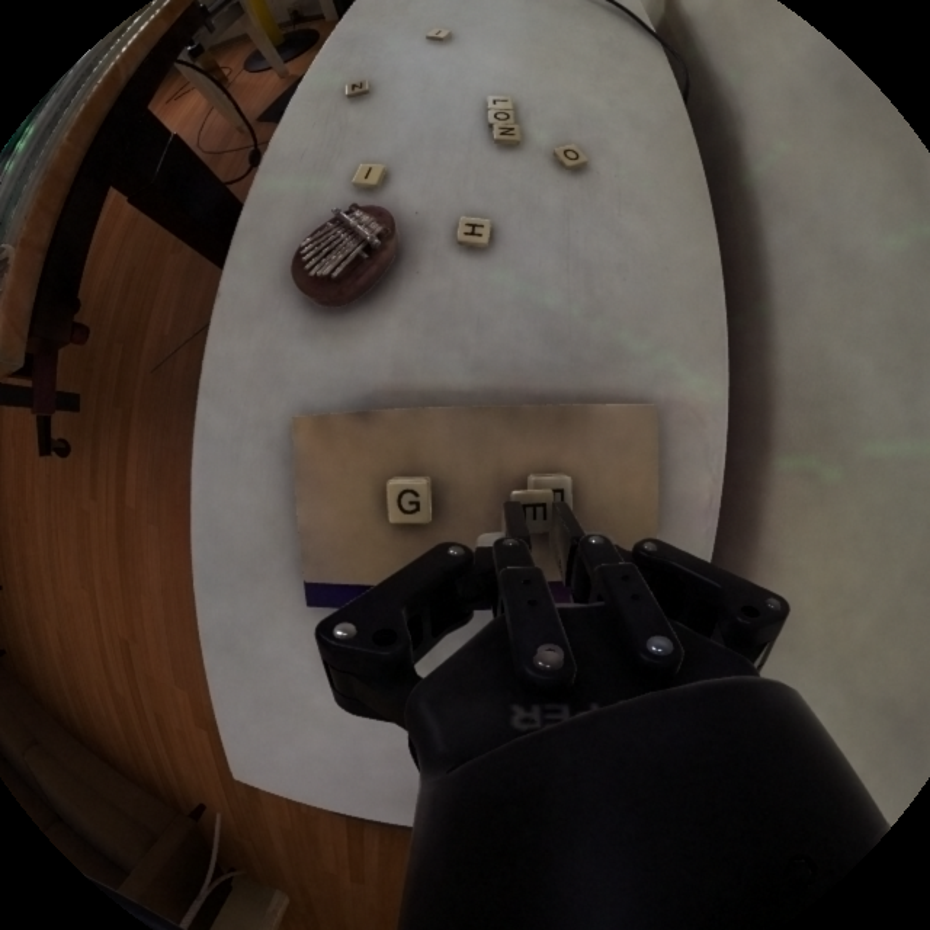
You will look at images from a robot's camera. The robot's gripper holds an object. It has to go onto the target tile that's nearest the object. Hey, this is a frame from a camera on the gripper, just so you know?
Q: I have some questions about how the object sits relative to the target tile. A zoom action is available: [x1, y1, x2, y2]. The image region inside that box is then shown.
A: [490, 420, 640, 570]
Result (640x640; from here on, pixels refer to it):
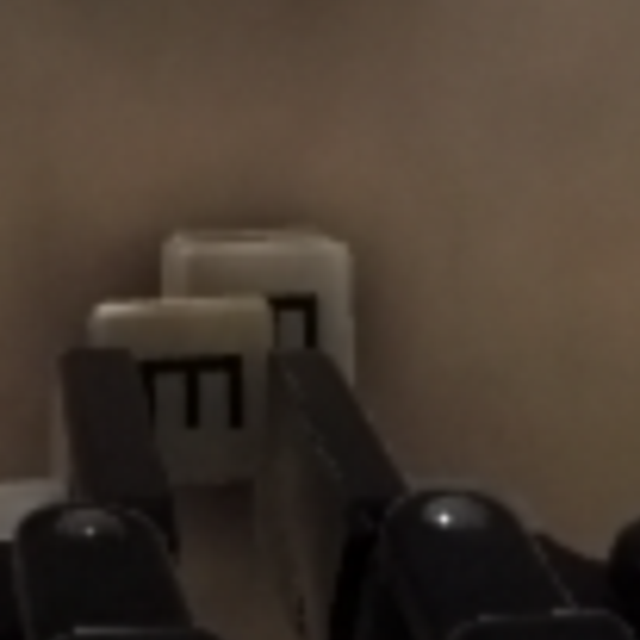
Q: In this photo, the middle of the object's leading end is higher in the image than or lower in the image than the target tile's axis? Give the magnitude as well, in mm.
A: 6 mm lower
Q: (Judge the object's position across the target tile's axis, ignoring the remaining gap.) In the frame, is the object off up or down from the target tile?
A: down
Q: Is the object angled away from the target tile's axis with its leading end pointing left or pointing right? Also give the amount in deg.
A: Hard to tell from this view: probably between 16° left and 16° right. I'd look again from closer, or from another side.
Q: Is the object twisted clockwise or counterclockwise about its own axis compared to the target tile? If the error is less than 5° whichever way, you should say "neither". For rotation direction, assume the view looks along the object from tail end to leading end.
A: neither
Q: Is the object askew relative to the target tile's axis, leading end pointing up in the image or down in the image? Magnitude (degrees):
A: Can't tell exactly from this view: somewhere between 16° up and 15° down. I'd look again from closer, or from another side.
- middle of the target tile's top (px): (268, 332)
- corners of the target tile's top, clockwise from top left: (179, 246), (353, 240), (354, 415), (182, 424)
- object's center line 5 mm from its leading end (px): (187, 396)
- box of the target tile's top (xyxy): [179, 240, 354, 424]
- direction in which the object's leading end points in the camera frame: [0.03, -0.04, 1.00]
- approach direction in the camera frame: [0.02, -0.03, 1.00]
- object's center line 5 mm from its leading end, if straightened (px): (187, 395)
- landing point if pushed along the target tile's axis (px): (177, 384)
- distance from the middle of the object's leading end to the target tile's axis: 12 mm
